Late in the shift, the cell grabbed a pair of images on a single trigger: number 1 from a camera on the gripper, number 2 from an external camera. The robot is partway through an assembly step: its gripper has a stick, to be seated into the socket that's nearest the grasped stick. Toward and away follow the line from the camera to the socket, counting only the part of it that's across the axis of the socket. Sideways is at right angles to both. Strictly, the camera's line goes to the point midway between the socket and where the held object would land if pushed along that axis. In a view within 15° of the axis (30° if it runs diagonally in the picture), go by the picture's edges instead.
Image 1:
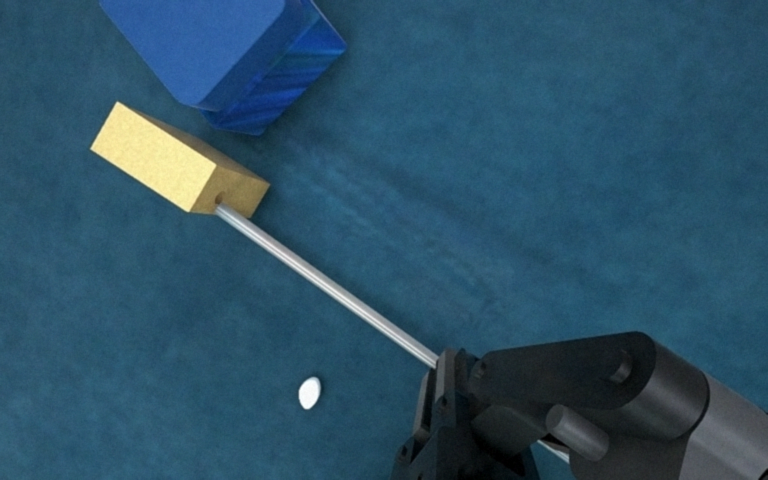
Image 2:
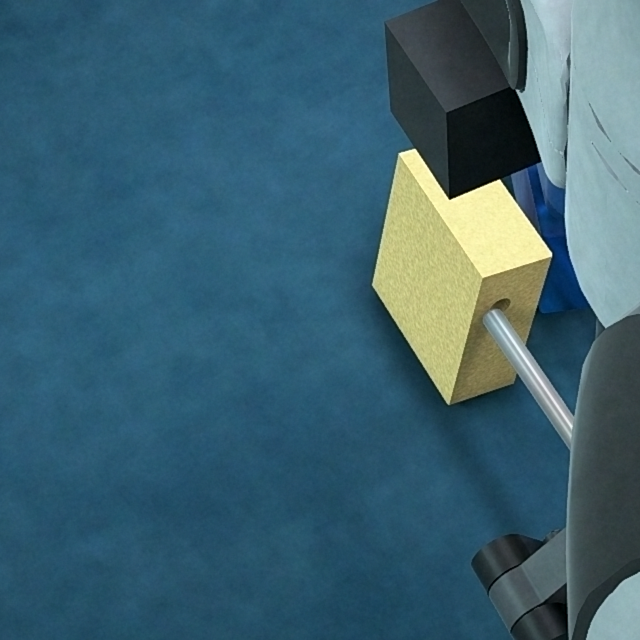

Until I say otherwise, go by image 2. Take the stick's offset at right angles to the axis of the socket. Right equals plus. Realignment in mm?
3.2 mm
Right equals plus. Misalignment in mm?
-3.2 mm
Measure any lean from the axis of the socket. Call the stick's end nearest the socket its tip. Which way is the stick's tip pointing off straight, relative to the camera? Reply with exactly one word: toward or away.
away
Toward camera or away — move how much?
2.4 mm away from the camera.
